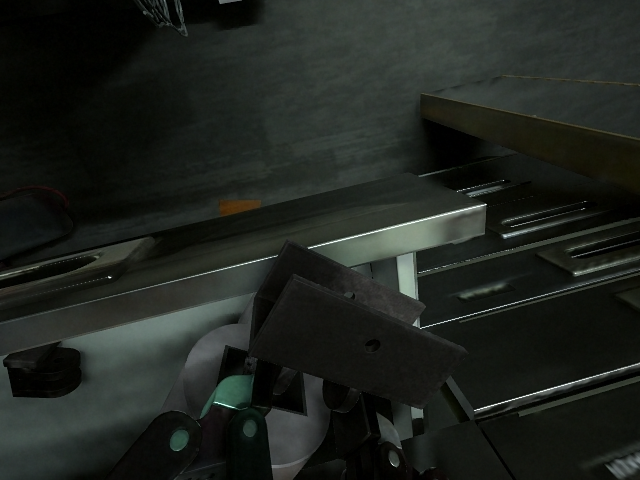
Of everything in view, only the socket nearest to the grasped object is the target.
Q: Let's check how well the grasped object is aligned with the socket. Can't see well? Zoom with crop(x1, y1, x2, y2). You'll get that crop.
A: crop(130, 210, 400, 480)
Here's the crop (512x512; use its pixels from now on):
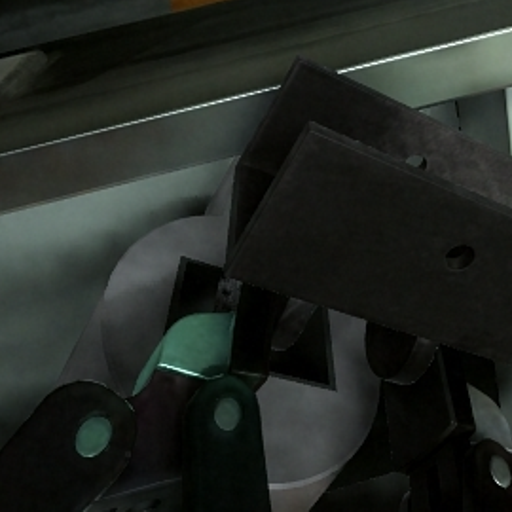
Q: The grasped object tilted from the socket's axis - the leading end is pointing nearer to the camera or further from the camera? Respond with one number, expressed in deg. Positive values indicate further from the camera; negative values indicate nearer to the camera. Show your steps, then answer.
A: If it were straight, the grasped object would be seen about 48° from end-on
It's seen about 51° from end-on
Its rear end leans 51 - 48 = 3° further from the camera, so its leading end points nearer to the camera
=> -3
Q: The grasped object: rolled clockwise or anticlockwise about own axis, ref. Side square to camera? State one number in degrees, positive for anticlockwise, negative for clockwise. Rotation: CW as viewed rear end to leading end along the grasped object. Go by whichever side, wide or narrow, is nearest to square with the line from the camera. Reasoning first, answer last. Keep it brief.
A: Across its leading end, its midline runs from (247, 322) to (385, 362)
Square to the camera, that would run from (259, 293) to (384, 397)
So it's rolled about 32° anticlockwise
=> +32
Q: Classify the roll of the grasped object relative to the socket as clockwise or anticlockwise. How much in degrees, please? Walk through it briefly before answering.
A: Across its leading end, its midline runs from (247, 322) to (385, 362)
Matched to the socket, that would run from (247, 323) to (385, 361)
So it's rolled about 1° clockwise
=> 1° clockwise
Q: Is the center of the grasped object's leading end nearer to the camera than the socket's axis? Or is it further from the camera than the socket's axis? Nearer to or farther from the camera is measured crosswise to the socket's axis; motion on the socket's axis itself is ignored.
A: Nearer
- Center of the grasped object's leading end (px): (319, 343)
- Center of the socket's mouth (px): (255, 320)
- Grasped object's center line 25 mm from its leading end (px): (373, 262)
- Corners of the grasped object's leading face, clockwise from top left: (248, 302), (380, 341), (390, 384), (246, 345)
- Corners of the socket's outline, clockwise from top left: (186, 260), (321, 300), (329, 385), (169, 347)
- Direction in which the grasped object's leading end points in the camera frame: [-0.49, 0.84, 0.22]
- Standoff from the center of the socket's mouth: 19.1 mm
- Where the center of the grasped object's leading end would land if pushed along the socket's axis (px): (282, 396)
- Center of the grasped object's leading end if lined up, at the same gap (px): (287, 270)
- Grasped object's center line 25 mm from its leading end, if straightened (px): (373, 266)
